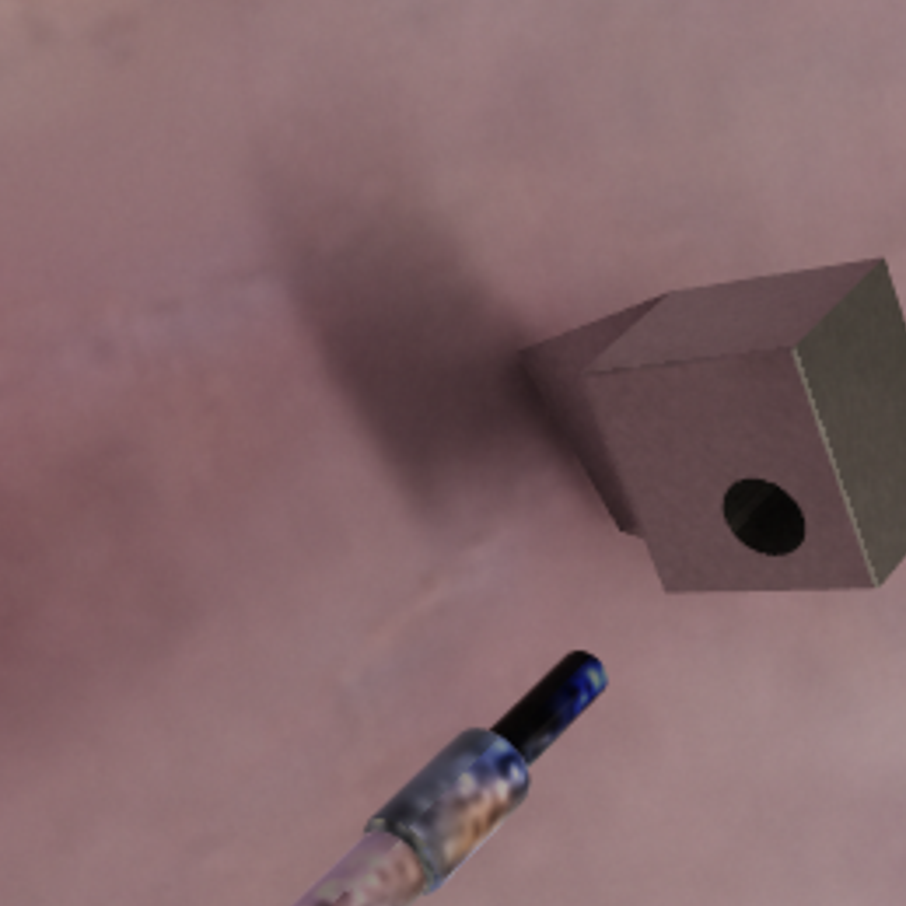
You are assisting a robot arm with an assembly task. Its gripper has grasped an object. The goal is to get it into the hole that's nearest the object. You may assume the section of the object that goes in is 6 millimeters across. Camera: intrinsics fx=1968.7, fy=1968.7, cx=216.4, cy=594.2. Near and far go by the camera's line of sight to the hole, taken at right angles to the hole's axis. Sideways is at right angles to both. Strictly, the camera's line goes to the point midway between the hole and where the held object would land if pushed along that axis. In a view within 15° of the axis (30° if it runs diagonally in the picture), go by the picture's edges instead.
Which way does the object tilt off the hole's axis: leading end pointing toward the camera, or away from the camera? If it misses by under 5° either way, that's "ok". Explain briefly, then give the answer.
If it were straight, the object would be seen about 49° from end-on
It's seen about 49° from end-on
Its rear end leans 49 - 49 = 0°
Final answer: ok
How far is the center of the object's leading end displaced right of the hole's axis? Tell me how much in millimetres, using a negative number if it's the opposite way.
-2.7
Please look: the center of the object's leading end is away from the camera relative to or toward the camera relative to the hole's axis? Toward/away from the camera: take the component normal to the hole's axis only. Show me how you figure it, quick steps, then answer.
Leading end at [589, 668], hole at [763, 517]
Gap along the axis ≈ 34.3 mm
Pushed straight in, it lands at [734, 515]
Its miss has a component of 18.3 px away from the camera
Scale that way ≈ 6.02 px/mm
Offset = 18.3 / 6.02 = 3.0 mm
Final answer: away
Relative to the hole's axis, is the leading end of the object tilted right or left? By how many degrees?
right, 1°
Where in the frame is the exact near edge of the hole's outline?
[787, 492]
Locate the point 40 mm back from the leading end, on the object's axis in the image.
[381, 875]
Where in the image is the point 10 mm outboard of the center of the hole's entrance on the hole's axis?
[723, 559]
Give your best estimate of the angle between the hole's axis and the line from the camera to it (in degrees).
43°
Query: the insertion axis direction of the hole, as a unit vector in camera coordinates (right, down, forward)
[0.63, -0.53, 0.56]
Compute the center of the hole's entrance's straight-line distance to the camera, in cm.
25.1 cm
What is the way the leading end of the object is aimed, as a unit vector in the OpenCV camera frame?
[0.64, -0.51, 0.57]
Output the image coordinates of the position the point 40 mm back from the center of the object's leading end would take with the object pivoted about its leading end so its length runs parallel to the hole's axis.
[385, 883]
